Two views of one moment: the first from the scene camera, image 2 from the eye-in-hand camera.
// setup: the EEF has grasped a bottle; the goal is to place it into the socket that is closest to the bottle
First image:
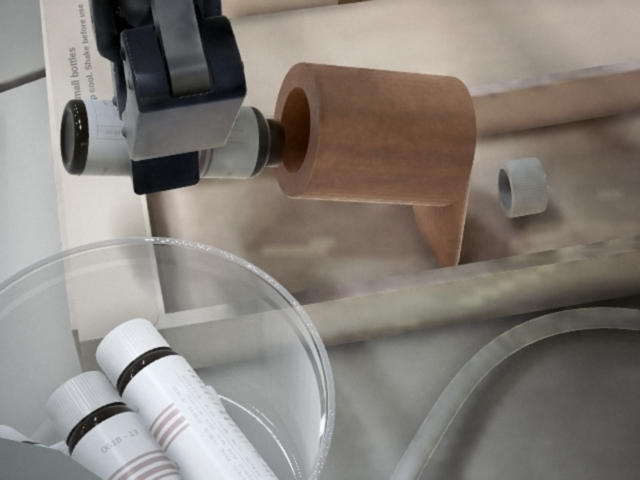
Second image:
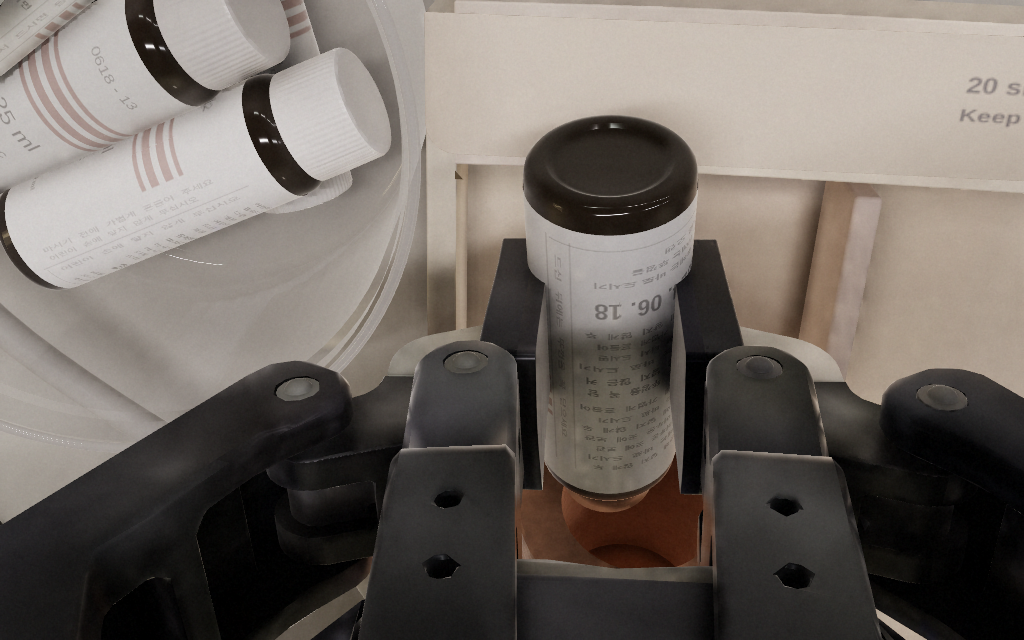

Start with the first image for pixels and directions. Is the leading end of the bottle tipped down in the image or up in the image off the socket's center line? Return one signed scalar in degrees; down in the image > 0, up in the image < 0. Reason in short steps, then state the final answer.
Leading end at (276, 143)
50 mm back along its center line: (130, 138)
If it were straight, that would be at (128, 132)
The difference has a component of 5.9 px down in the image
At about 3.16 px/mm, that's 5.9 / 3.16 = 1.9 mm
Its tail end leans asin(1.9 / 50) = 2° that way, so its leading end points up in the image
Final answer: -2

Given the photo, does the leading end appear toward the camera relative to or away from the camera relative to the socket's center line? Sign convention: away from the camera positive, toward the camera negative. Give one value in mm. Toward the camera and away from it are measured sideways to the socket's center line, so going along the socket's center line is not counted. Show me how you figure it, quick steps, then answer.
The first image: leading end at (276, 143), socket at (294, 130)
The second image: leading end at (607, 475), socket at (639, 503)
Let g be the gap along the axis, d the offset away from the first image's camera, and s the offset downward in the first image
s ≈ 4.7 mm
In the first image it looks 5.7 mm out along the axis: 0.94 g + 0.35 d = 5.7
In the second image it looks -6.5 mm across the axis (right is positive): 0.61 d - 0.8 s = -6.5
Solving: g = 7.7 mm, d = -4.5 mm
Final answer: -4.5

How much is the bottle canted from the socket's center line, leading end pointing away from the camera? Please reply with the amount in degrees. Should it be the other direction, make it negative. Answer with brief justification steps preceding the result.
Leading end at (276, 143)
50 mm back along its center line: (130, 138)
If it were straight, that would be at (128, 132)
The difference has a component of 1.6 px toward the camera
At about 0.73 px/mm, that's 1.6 / 0.73 = 2.2 mm
Its tail end leans asin(2.2 / 50) = 3° that way, so its leading end points away from the camera
Final answer: 3
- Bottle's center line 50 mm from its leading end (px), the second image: (609, 269)
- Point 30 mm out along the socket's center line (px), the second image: (655, 396)
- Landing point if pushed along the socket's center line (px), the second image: (604, 501)
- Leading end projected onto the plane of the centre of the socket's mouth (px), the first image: (298, 144)
